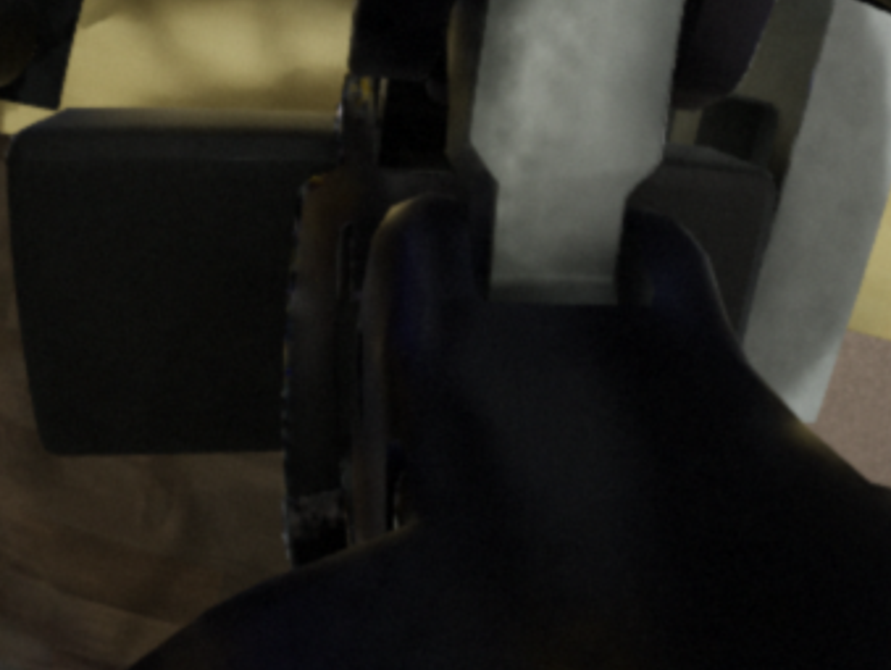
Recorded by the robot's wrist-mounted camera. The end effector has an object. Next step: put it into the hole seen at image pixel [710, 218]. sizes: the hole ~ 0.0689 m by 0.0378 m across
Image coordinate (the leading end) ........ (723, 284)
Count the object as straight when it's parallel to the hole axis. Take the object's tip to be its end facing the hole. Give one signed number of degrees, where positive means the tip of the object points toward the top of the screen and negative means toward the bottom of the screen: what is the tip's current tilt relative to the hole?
3
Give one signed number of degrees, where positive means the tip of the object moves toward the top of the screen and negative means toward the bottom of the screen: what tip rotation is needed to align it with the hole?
-3
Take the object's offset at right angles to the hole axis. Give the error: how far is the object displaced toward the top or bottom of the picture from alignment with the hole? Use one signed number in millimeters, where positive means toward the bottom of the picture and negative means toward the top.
+16.7 mm
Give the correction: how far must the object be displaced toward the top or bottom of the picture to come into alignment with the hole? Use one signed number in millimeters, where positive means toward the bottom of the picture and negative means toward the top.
-16.7 mm
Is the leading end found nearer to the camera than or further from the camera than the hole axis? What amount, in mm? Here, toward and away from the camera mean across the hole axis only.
14.6 mm nearer
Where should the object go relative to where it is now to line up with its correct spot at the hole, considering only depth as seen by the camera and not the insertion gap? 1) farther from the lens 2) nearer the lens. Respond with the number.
1
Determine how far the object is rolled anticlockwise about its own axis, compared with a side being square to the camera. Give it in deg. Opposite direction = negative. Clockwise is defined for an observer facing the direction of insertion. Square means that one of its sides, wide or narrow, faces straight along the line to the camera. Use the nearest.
-19
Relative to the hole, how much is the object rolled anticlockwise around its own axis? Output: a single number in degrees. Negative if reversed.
0
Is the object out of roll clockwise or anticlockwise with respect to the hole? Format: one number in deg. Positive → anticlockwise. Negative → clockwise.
0
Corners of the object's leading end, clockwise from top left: (717, 152), (785, 179), (729, 422), (673, 369)
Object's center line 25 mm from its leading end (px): (634, 282)
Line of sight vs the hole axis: 58°
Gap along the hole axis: 2.7 mm
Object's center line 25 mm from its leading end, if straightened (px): (635, 276)
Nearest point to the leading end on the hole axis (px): (701, 217)
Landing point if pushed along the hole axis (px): (732, 285)
